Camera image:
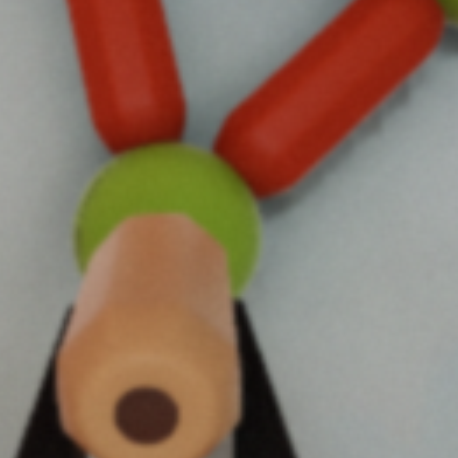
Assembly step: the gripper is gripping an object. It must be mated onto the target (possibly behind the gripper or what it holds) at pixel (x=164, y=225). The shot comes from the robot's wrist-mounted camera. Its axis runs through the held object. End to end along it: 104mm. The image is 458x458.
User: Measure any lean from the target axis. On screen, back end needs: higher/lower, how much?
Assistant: Higher, 21°
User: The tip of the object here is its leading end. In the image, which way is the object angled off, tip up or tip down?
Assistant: Tip up
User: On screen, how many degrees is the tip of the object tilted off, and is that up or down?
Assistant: 21°, up
